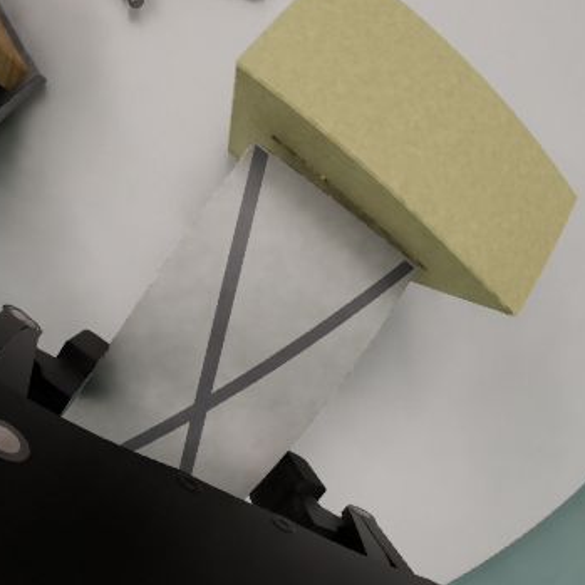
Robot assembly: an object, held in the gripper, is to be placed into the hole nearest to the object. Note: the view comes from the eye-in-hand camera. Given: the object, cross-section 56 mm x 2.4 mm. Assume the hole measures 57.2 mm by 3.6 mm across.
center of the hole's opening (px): (357, 207)
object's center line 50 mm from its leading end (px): (229, 367)
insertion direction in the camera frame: [0.63, -0.78, 0.03]
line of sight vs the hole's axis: 76.4 degrees
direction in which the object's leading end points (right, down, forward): [0.58, -0.81, 0.08]
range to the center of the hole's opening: 10.1 cm
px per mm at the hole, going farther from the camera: 0.9
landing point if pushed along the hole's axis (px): (347, 199)
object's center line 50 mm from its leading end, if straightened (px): (220, 357)
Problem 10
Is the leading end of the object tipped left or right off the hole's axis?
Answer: left
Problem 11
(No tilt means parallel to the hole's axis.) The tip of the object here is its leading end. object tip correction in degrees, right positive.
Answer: 4.0
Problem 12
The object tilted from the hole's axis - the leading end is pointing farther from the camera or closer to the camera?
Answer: farther
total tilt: 4.8 degrees
